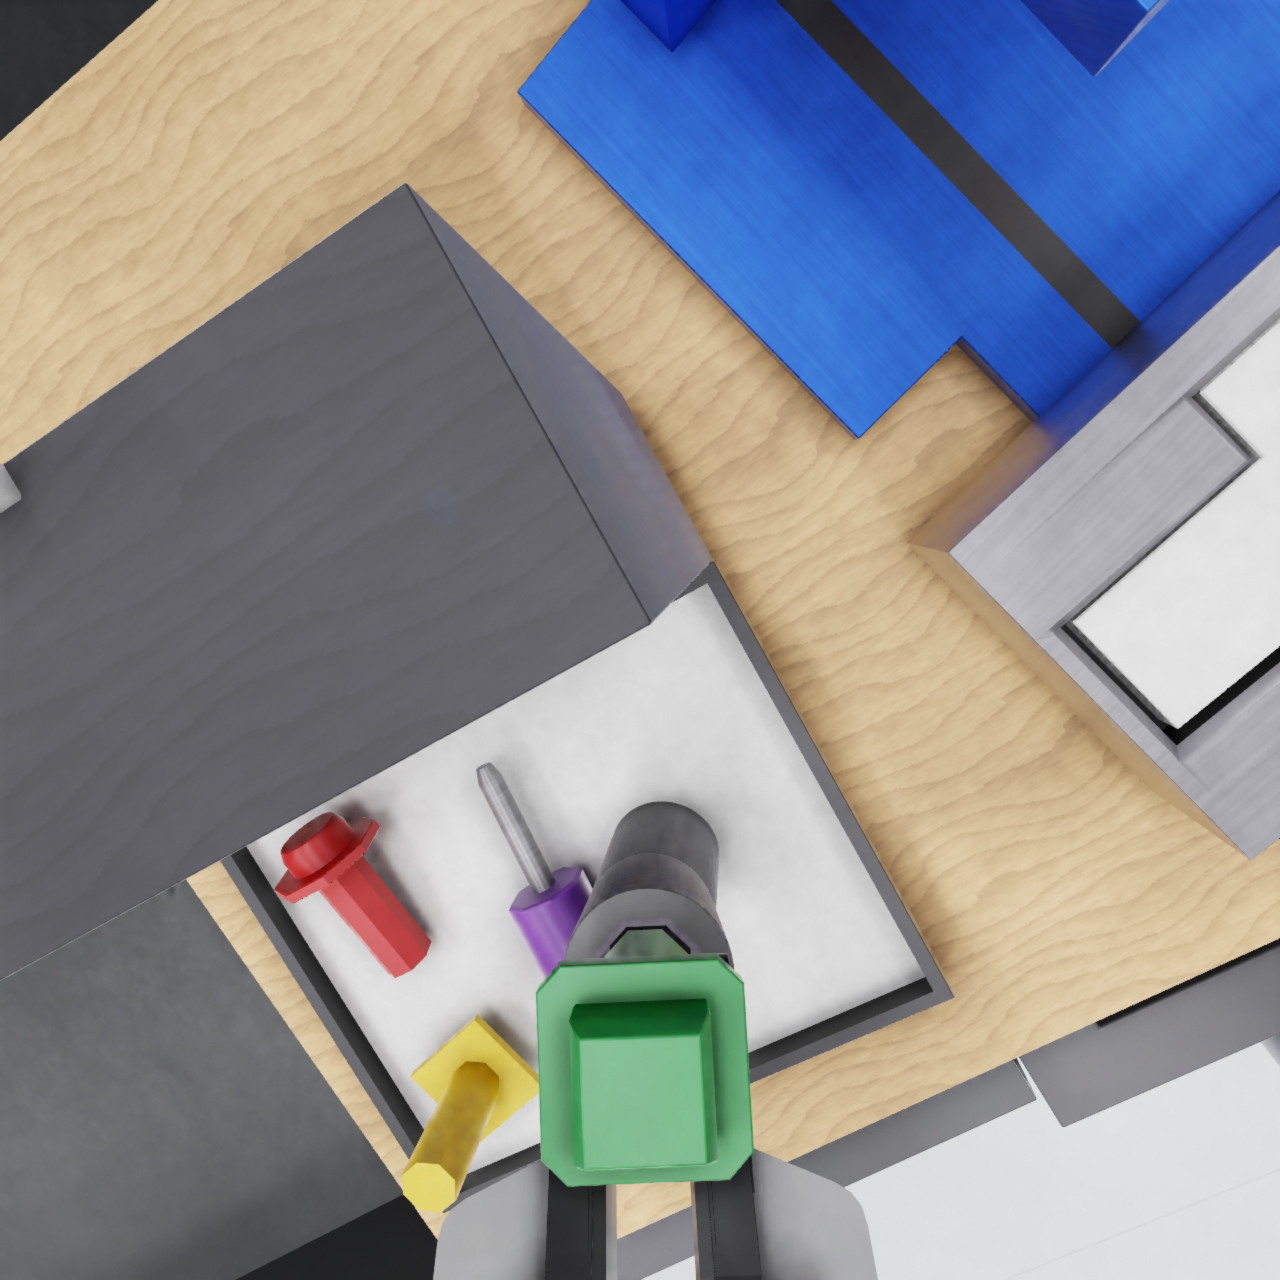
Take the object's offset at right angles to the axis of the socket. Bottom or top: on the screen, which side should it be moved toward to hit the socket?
bottom
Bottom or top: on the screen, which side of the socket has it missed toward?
top
